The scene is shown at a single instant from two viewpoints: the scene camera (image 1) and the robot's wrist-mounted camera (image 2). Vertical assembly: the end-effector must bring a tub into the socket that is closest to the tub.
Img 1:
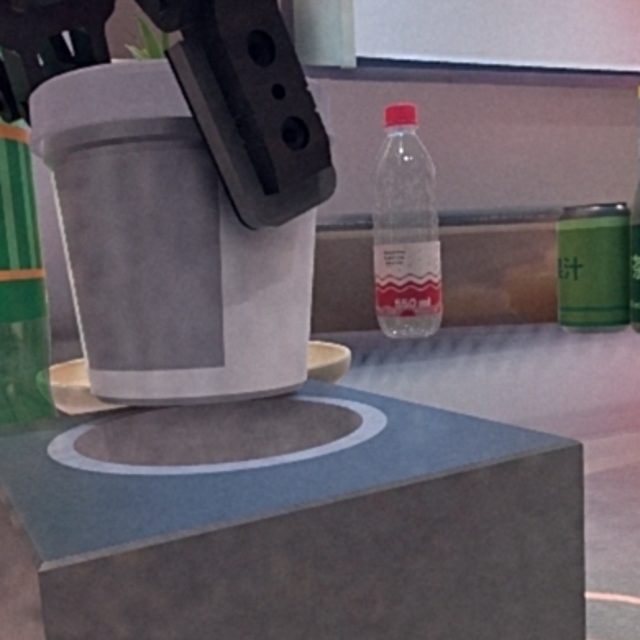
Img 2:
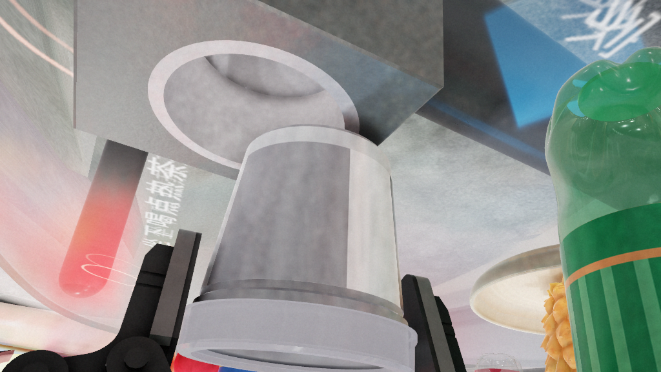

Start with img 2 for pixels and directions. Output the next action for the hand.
Swing the tub's tail end 3° towards the camera, pivoting on its leading end. Shift the tub 24.1 mm left and 13.0 mm towards the camera. Then slide it straight in.
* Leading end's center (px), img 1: (201, 391)
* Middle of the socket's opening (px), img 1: (221, 427)
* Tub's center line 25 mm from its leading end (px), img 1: (195, 288)
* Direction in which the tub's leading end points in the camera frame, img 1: [0.05, 1.00, 0.08]
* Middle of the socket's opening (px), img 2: (255, 120)
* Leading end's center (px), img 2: (318, 163)
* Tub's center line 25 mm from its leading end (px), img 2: (311, 227)
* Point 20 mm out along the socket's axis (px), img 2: (243, 171)
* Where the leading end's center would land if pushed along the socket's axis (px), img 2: (319, 154)
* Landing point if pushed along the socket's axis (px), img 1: (202, 405)
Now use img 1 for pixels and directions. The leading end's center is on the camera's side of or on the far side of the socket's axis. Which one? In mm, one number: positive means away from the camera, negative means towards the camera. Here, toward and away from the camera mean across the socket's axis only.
+27.1
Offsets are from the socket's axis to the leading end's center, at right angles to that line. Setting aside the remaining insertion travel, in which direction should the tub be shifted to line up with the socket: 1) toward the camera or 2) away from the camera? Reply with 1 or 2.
1
